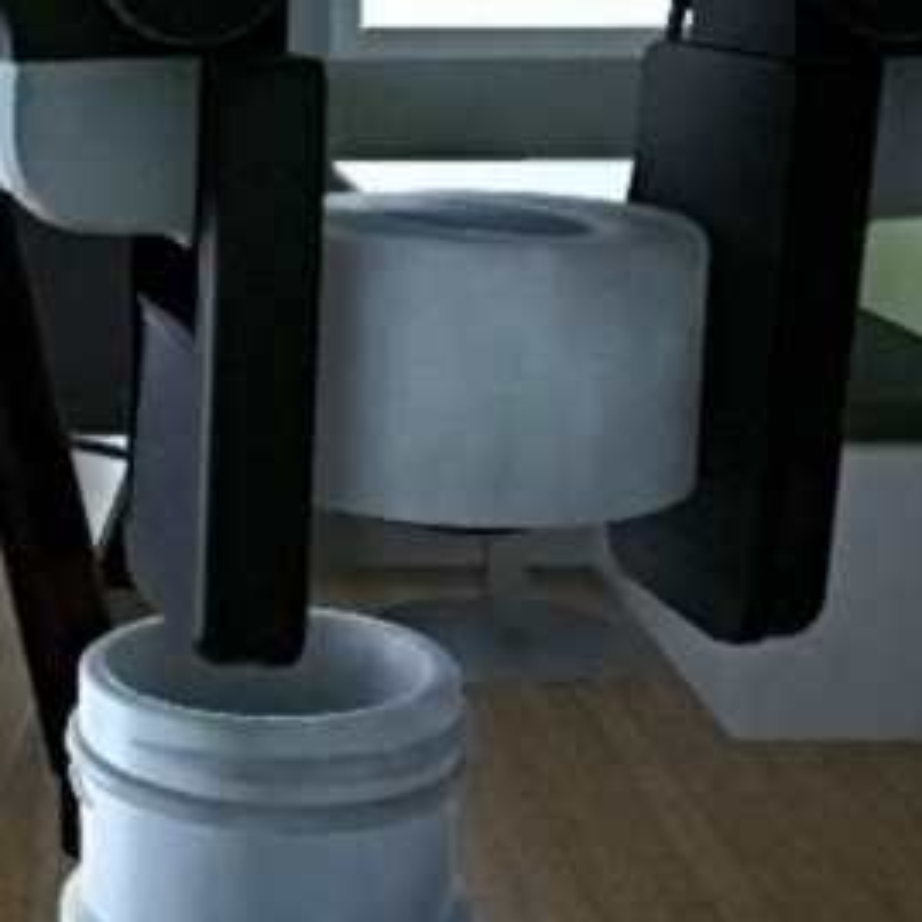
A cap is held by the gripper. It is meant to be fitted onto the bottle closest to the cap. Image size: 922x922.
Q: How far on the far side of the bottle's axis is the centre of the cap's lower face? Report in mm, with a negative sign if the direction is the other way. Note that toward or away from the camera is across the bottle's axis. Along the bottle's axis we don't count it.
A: +2.6
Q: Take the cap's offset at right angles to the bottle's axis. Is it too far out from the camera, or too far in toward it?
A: Too far out from the camera, 2.6 mm.
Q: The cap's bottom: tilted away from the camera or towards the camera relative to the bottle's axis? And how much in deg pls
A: 1 degree away
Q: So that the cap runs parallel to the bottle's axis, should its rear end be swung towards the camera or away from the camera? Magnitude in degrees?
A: 1 degree away
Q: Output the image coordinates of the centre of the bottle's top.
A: (267, 658)
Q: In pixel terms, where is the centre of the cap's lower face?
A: (461, 467)
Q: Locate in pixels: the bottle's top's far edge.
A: (276, 602)
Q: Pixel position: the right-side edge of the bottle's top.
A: (462, 666)
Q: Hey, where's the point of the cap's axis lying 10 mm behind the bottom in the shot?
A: (468, 320)
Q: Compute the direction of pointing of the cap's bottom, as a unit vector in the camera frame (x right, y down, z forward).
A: [0.00, 0.97, 0.23]
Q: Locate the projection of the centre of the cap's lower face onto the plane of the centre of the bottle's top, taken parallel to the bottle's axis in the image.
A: (454, 654)
